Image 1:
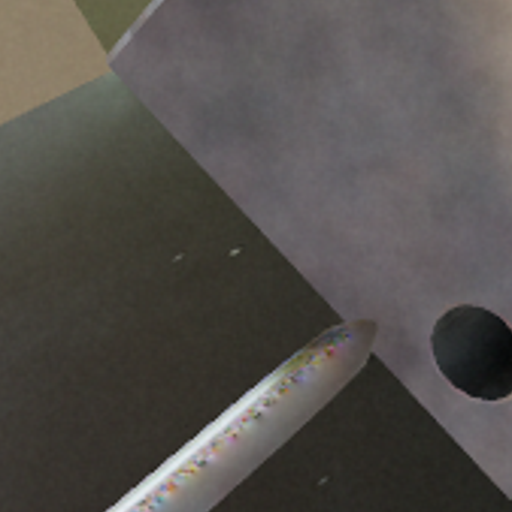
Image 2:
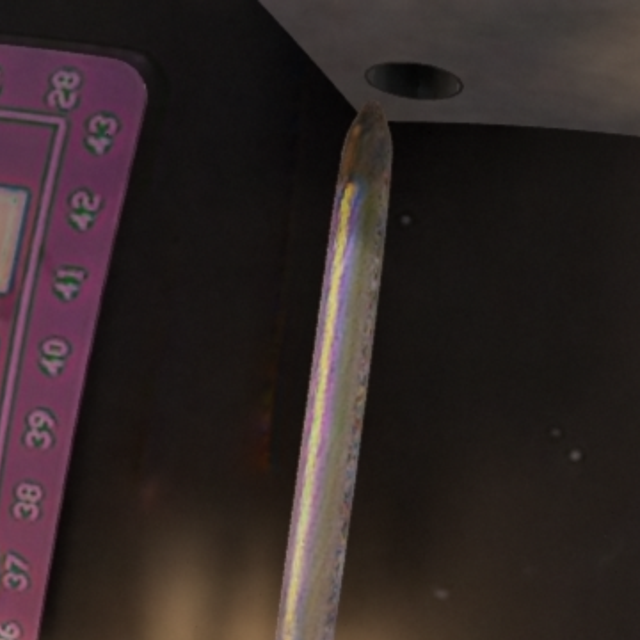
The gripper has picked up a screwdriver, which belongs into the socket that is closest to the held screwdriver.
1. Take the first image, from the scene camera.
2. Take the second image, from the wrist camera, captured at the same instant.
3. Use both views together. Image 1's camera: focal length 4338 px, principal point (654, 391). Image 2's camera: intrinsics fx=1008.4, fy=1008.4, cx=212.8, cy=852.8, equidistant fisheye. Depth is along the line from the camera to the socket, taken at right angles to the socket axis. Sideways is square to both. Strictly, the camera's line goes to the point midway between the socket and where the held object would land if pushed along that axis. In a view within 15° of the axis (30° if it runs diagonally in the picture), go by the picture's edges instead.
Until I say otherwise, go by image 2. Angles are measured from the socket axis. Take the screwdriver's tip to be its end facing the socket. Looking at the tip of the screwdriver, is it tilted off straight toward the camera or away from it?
Toward
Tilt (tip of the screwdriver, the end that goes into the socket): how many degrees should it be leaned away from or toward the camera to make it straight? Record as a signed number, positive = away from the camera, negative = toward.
2.0°
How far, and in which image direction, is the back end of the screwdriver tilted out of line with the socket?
1.5° to the left
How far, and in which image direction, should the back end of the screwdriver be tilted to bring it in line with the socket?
1.5° to the right
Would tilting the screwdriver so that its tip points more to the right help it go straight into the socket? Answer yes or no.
no
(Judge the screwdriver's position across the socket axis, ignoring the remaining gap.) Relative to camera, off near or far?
Near
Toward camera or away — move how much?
5.5 mm away from the camera.
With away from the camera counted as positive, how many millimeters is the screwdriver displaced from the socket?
-5.5 mm
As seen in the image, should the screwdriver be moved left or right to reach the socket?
Right
